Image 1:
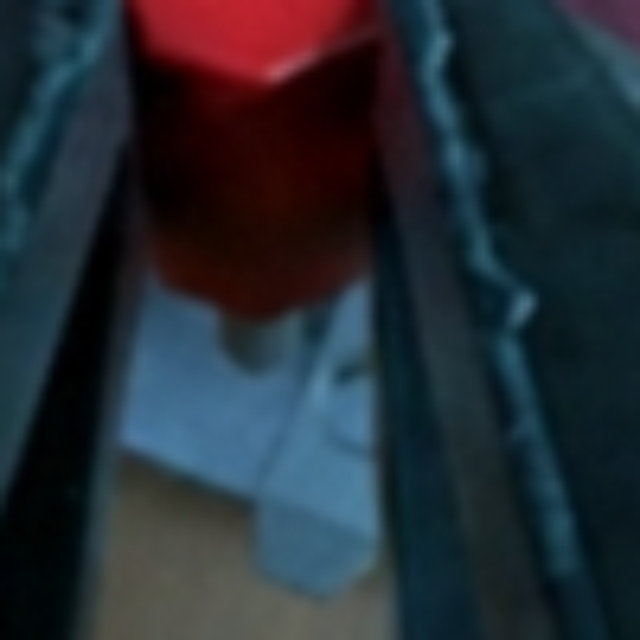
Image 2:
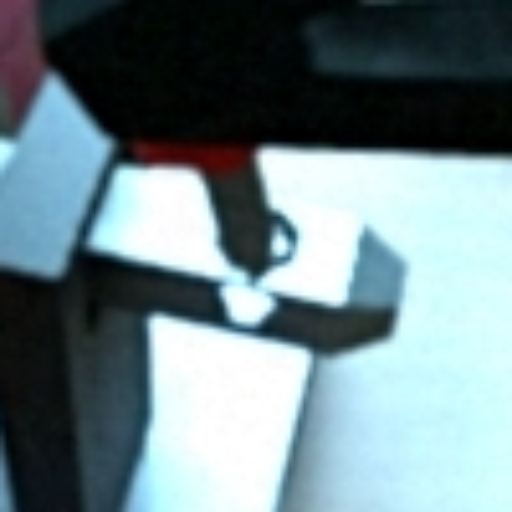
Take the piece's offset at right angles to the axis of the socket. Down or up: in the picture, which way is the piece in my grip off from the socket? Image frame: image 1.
up
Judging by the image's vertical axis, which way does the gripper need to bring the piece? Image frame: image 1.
Down
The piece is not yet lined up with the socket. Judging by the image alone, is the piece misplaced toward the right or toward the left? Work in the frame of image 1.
Toward the left
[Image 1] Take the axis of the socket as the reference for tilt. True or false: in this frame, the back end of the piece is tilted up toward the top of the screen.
True
